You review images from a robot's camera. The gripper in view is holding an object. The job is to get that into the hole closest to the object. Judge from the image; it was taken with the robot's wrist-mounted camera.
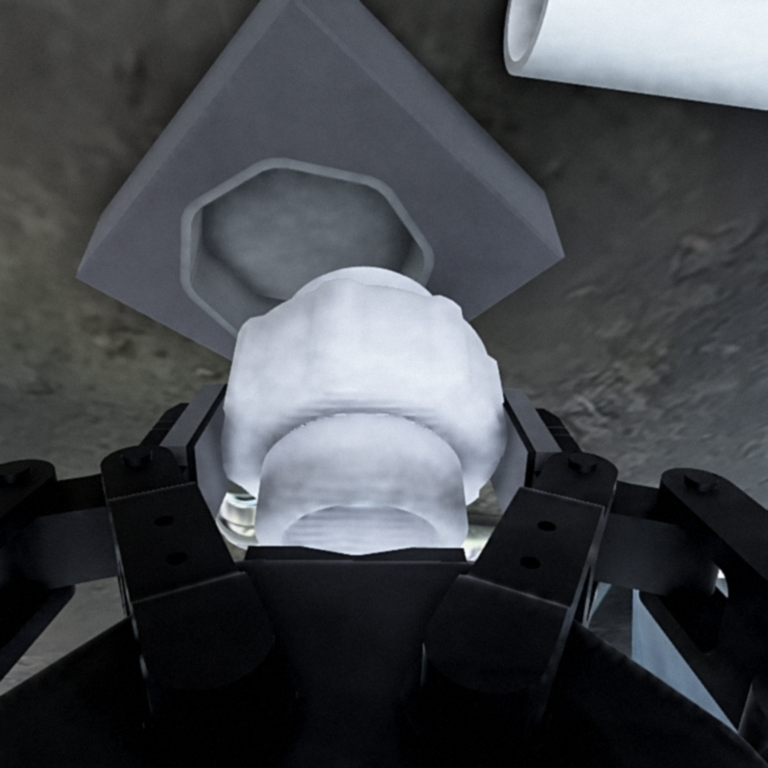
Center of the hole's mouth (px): (306, 273)
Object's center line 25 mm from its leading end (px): (363, 395)
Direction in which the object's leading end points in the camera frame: [-0.01, -0.74, 0.67]
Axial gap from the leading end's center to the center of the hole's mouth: 23 mm
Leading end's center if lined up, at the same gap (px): (301, 329)
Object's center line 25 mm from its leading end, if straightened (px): (364, 398)
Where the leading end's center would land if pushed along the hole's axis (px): (363, 269)

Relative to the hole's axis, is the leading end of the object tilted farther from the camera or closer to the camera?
Farther

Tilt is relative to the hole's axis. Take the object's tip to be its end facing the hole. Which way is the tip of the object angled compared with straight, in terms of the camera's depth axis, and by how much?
Away from the camera, 3°

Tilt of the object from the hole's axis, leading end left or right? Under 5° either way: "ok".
ok

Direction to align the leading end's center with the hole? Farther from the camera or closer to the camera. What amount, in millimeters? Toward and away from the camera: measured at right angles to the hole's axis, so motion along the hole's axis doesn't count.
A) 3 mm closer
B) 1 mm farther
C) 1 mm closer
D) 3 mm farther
D

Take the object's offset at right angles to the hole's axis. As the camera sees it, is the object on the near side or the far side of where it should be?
the near side
